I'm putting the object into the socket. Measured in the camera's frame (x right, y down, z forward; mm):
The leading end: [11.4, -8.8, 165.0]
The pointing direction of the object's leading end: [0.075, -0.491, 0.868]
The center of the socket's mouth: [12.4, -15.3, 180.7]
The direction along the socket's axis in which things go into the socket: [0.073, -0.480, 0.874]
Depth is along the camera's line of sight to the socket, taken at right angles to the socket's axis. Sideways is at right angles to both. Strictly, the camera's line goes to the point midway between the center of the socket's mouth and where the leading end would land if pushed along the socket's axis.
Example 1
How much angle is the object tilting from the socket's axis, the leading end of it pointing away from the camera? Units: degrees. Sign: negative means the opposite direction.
-1
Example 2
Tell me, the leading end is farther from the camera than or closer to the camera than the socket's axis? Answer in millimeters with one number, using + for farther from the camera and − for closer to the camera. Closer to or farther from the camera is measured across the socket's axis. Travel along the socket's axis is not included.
-1.9
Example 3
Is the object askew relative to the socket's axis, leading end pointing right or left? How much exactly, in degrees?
0°
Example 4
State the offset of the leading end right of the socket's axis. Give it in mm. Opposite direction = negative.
0.2
